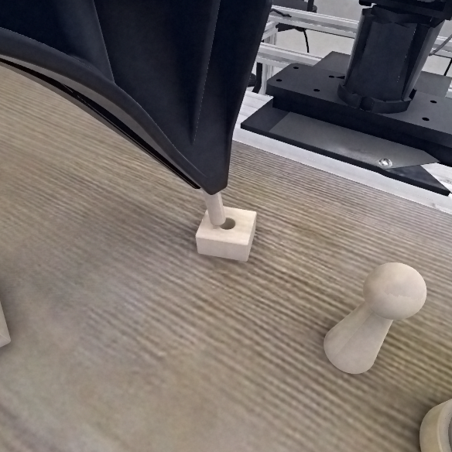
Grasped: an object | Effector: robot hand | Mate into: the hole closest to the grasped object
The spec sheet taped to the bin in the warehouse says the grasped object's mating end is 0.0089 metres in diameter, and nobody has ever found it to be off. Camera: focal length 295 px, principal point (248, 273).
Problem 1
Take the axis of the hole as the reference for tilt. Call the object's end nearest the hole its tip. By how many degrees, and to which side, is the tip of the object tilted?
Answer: 7° to the right
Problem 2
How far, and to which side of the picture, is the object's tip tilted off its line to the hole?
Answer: 7° to the right
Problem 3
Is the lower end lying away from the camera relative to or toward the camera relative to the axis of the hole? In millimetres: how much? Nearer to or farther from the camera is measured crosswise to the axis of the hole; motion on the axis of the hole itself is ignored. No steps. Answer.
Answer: Toward, 1.8 mm
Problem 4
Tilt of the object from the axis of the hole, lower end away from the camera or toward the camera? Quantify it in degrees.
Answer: Toward, 2 degrees
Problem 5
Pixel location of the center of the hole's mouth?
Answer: (226, 223)
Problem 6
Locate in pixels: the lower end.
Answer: (218, 221)
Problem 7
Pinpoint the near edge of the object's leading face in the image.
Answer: (218, 226)
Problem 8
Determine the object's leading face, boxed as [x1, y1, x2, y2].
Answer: [210, 215, 225, 226]
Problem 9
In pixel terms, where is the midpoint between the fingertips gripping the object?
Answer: (210, 188)
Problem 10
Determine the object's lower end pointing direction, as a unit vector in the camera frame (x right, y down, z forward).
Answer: [0.09, 0.62, 0.78]
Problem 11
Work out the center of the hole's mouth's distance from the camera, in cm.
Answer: 17.5 cm
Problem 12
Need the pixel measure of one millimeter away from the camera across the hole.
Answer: 1.2
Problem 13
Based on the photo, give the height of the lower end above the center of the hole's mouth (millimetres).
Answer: 3.5 mm
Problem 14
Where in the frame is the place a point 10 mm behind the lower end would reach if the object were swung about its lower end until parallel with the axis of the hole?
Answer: (217, 207)
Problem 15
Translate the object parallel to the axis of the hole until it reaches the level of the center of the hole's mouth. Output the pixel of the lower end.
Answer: (218, 225)
